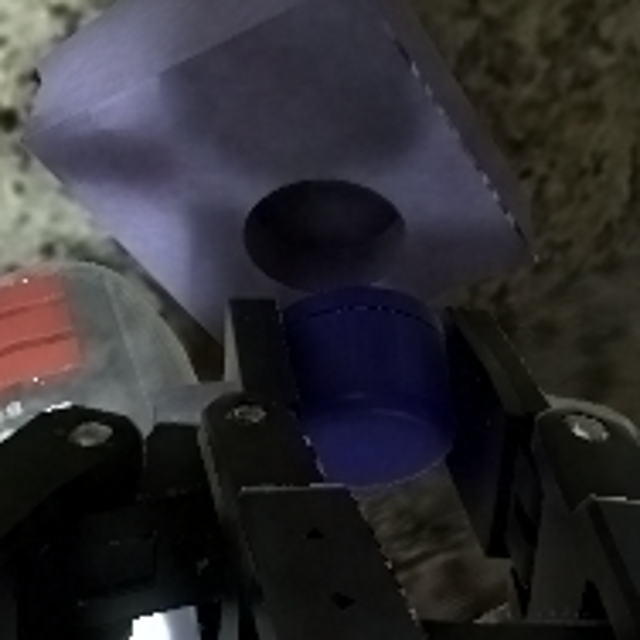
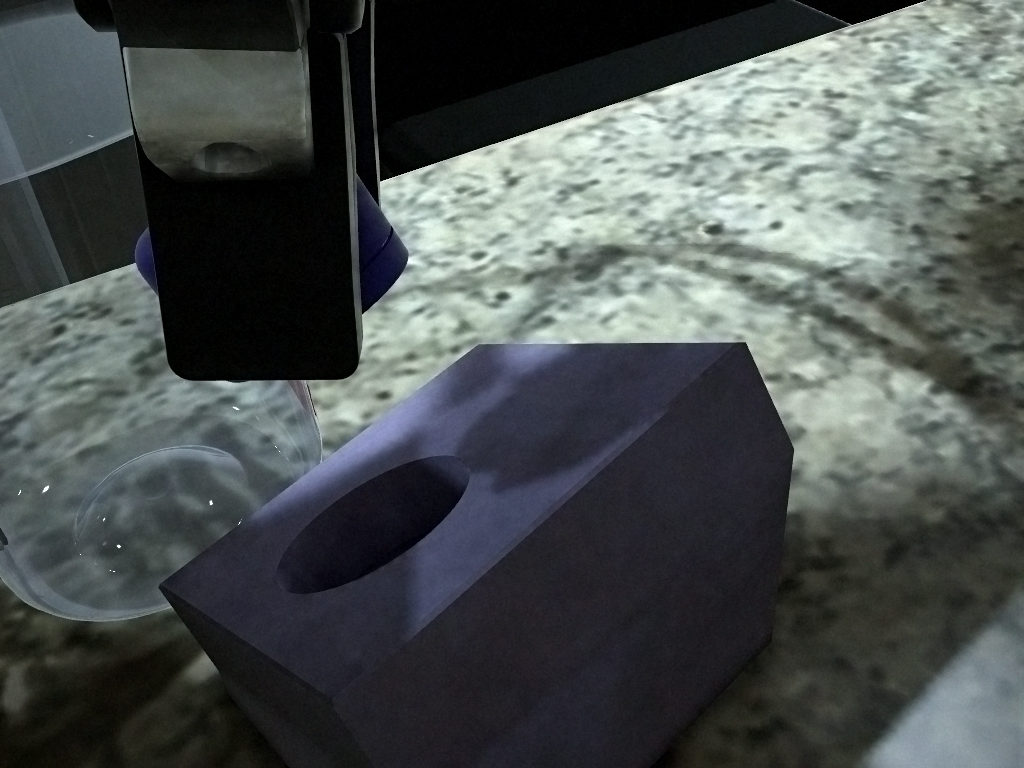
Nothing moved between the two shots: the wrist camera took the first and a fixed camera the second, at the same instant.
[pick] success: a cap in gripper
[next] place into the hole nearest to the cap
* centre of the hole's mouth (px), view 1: [324, 239]
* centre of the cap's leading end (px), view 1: [353, 338]
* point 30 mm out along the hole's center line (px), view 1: [322, 364]
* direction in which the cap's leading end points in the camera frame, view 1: [0.01, -0.72, 0.69]
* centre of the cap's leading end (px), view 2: [316, 313]
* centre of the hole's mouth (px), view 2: [372, 520]
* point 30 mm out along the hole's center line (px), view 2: [264, 347]
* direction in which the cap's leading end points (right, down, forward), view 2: [0.51, 0.77, 0.38]
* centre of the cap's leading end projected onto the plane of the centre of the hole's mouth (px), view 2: [431, 504]
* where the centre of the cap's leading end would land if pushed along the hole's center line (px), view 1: [352, 205]
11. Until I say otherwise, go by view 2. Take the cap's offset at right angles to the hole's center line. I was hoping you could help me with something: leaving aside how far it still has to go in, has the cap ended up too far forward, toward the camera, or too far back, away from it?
forward
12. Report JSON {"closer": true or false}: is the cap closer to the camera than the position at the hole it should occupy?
{"closer": true}
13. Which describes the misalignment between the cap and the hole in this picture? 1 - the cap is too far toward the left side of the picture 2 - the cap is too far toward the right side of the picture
2
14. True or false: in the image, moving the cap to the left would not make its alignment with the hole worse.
True
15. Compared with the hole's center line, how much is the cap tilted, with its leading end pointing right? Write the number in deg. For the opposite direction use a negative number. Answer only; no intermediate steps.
+5.0
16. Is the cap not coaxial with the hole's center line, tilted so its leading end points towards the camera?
no
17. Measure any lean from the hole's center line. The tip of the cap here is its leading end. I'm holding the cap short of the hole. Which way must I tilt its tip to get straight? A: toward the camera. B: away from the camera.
A
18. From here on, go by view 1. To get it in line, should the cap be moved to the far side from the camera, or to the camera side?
To the far side from the camera, 9.4 mm.
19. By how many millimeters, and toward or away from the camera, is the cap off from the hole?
9.4 mm toward the camera.
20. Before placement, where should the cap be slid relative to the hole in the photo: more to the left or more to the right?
It should be slid more to the left.
